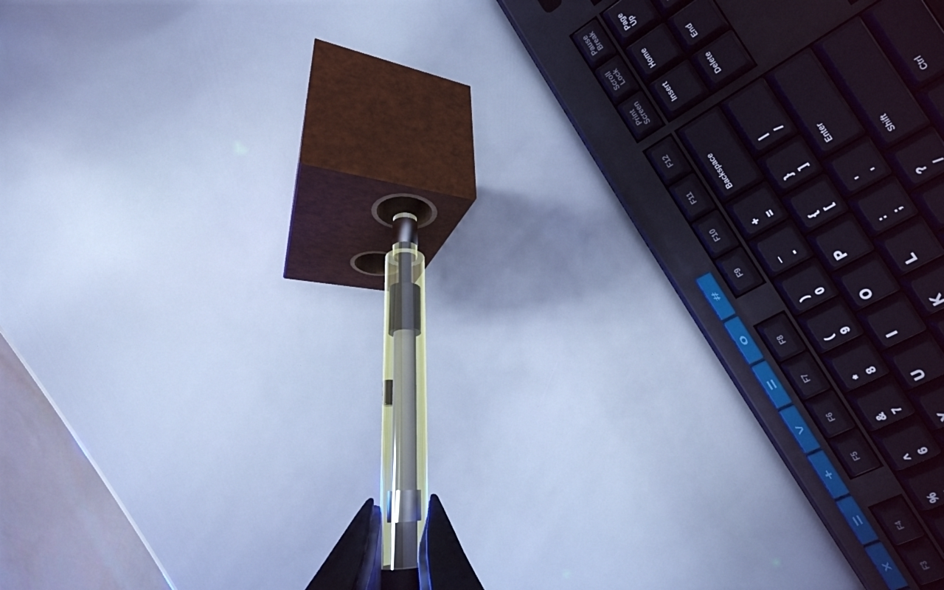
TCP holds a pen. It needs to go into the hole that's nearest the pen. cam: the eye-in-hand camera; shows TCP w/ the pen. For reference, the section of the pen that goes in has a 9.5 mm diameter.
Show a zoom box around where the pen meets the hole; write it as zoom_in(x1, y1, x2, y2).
zoom_in(330, 150, 480, 300)
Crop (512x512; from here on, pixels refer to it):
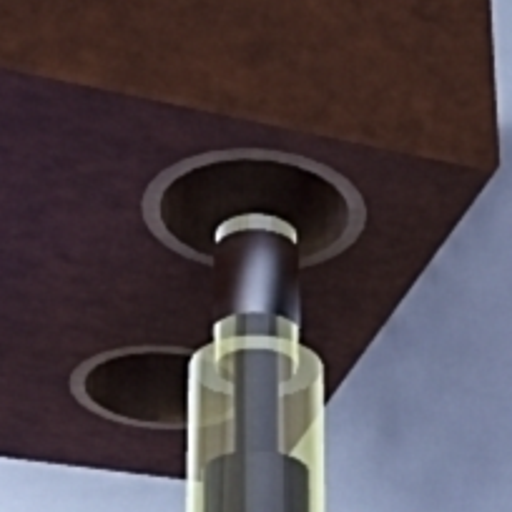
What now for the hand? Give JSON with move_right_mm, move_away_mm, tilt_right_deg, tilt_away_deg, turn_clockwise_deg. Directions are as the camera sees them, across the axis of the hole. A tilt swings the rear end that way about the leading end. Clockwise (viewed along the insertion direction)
{"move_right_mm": -0.1, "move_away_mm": 0.2, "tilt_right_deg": -1, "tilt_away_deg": 0, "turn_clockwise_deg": 0}
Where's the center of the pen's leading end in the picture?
(256, 236)
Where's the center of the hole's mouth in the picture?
(255, 214)
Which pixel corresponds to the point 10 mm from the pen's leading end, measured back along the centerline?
(256, 352)
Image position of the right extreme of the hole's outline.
(349, 217)
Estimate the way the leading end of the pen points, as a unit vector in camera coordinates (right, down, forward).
[-0.05, -0.92, 0.40]
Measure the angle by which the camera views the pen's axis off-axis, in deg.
57
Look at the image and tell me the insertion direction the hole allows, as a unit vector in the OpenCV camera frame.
[-0.04, -0.92, 0.39]
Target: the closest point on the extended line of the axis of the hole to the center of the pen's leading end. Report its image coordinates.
(254, 237)
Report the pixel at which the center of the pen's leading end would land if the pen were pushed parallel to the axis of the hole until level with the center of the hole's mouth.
(256, 213)
